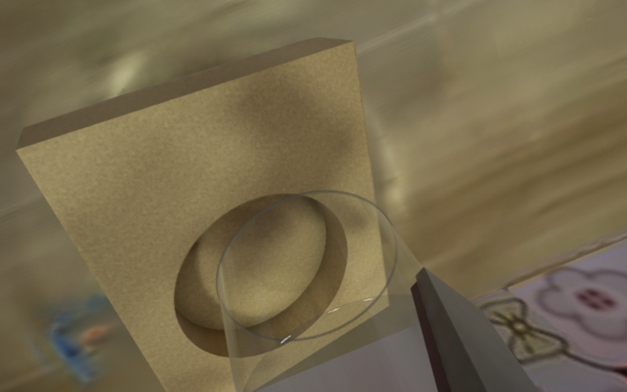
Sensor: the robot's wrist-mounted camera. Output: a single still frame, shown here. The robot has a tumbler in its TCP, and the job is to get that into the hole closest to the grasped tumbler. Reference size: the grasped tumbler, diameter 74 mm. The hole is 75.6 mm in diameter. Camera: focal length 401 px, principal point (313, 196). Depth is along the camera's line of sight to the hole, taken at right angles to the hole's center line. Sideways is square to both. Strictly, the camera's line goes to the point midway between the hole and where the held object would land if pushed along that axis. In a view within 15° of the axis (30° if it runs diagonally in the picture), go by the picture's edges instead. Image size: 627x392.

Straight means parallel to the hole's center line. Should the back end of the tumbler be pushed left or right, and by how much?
Right, 14°
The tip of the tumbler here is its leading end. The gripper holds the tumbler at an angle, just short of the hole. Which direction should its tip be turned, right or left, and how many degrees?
Left, 14 degrees
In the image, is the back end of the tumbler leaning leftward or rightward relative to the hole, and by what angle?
Leftward, 14°
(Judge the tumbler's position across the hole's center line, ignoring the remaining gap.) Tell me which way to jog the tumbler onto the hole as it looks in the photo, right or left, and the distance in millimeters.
Left, 14.5 millimeters
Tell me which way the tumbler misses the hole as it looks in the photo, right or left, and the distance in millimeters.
Right, 14.5 millimeters
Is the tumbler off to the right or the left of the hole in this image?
The right
